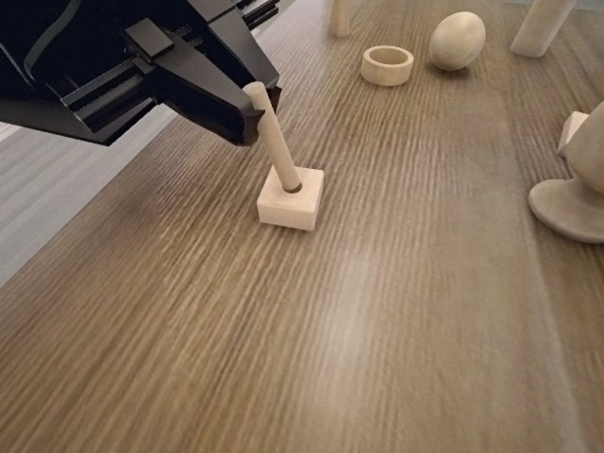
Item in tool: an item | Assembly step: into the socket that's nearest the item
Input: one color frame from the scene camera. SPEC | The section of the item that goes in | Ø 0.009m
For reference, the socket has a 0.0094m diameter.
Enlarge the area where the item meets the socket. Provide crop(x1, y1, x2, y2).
crop(250, 110, 350, 210)
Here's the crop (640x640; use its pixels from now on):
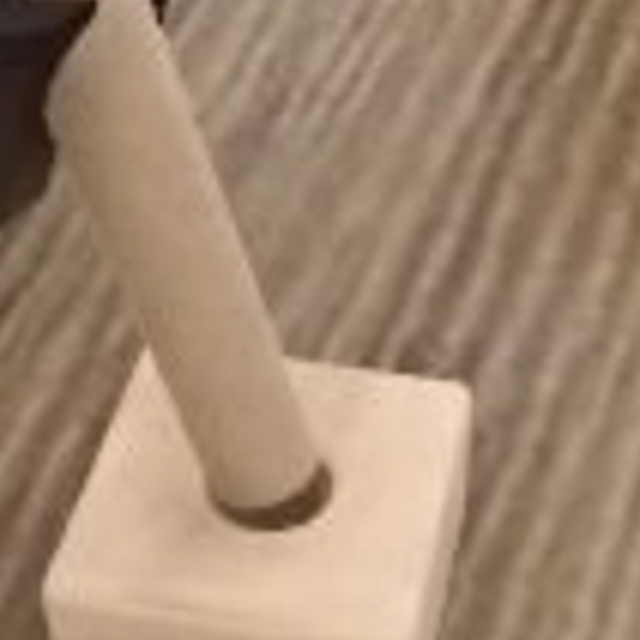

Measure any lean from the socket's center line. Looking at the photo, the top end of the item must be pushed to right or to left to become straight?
right

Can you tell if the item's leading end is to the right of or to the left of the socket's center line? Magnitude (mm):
0 mm

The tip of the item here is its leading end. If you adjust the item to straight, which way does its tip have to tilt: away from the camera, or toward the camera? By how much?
Away from the camera, 2 degrees

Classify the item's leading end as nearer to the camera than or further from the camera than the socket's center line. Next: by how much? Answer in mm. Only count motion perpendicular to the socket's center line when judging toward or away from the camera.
nearer, 1 mm
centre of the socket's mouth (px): [270, 481]
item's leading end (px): [263, 468]
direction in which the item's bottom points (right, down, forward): [0.25, 0.60, 0.76]
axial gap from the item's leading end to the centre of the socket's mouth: 2 mm
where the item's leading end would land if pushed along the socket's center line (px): [264, 487]
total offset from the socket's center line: 1 mm
